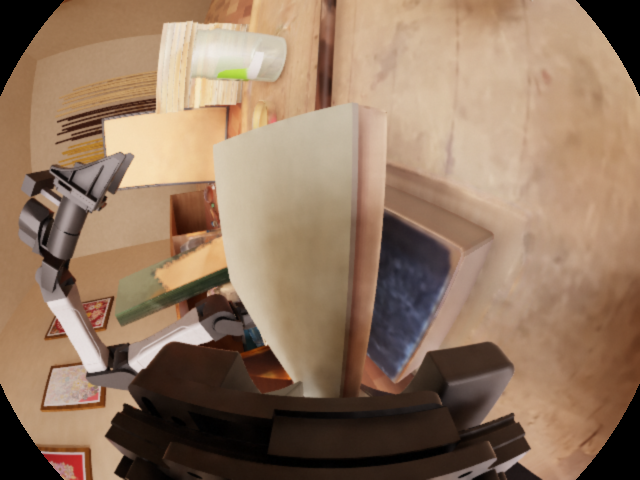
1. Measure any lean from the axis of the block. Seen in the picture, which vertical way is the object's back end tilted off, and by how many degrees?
Down, 2°
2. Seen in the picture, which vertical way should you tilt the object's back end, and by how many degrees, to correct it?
Up, 2°
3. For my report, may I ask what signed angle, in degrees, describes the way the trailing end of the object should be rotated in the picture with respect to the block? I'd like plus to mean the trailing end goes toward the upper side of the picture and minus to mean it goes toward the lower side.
+2°
